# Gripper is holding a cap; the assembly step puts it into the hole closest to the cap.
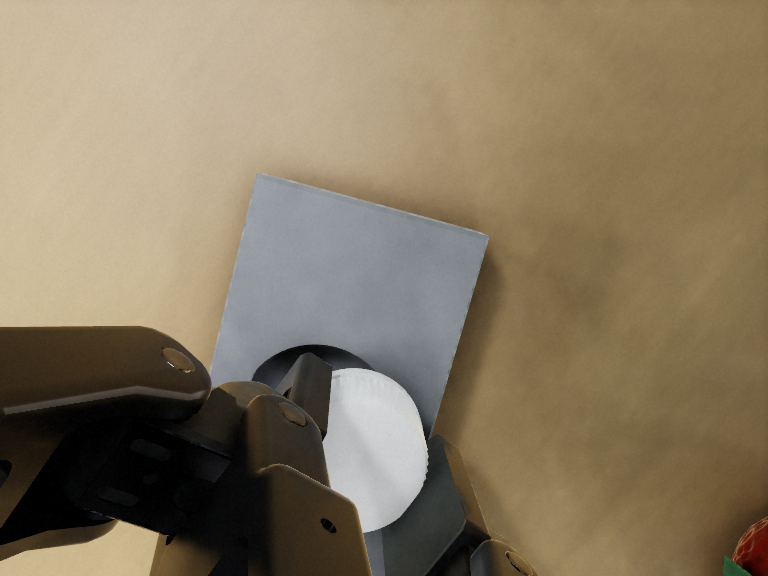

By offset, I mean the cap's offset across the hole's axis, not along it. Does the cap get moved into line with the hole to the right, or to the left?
left
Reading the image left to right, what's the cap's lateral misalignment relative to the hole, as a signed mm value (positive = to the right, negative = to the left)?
+8.8 mm
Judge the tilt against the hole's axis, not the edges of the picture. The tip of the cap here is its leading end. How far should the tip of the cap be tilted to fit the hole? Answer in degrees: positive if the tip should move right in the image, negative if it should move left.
+5°
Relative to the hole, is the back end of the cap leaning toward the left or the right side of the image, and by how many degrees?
Toward the right side, 5 degrees
